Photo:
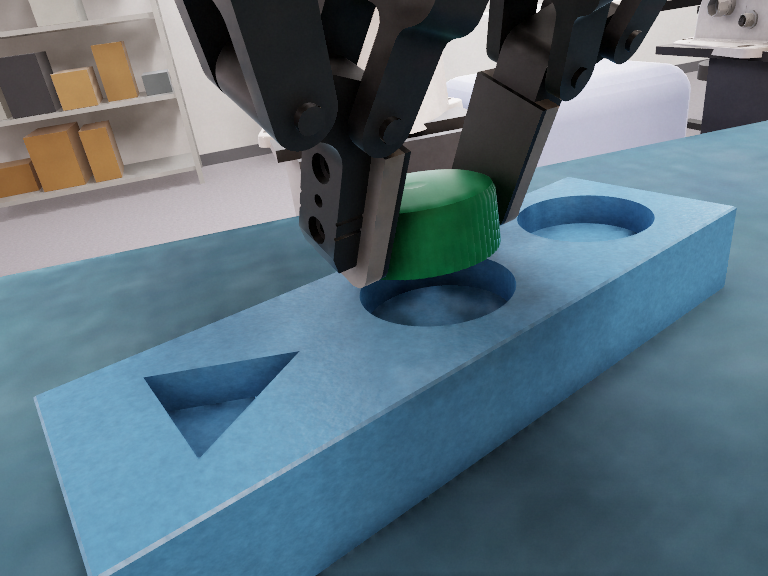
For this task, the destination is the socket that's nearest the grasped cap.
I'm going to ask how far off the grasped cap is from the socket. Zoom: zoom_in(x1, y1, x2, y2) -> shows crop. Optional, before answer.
zoom_in(260, 50, 580, 370)
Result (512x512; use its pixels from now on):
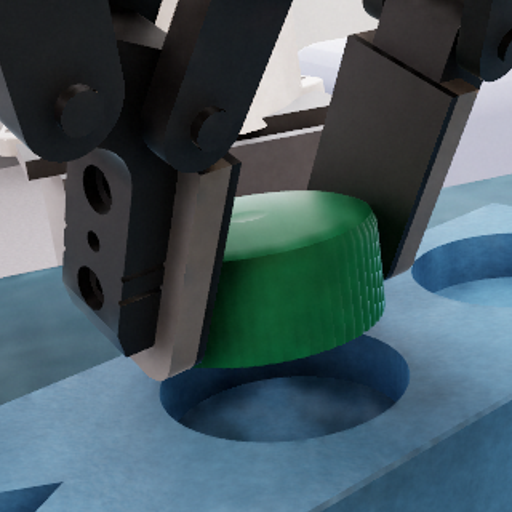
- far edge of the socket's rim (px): [276, 327]

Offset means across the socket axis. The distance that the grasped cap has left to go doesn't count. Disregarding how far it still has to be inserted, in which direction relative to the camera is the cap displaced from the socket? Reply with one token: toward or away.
away

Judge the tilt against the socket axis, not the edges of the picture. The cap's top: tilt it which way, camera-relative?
Toward the camera.

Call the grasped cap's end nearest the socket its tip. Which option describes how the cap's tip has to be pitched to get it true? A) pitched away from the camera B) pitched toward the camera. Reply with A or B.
A
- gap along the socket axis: 10.0 mm
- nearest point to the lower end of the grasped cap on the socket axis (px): [277, 324]
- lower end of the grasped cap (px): [260, 318]
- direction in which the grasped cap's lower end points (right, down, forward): [0.16, 0.91, 0.39]
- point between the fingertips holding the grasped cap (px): [259, 268]

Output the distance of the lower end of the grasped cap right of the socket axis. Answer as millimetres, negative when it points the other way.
-2.7

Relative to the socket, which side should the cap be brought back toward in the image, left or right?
Right
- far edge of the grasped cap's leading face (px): [258, 282]
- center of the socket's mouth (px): [282, 377]
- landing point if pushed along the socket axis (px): [265, 370]
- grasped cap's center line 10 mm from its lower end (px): [252, 262]
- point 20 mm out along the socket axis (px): [272, 268]
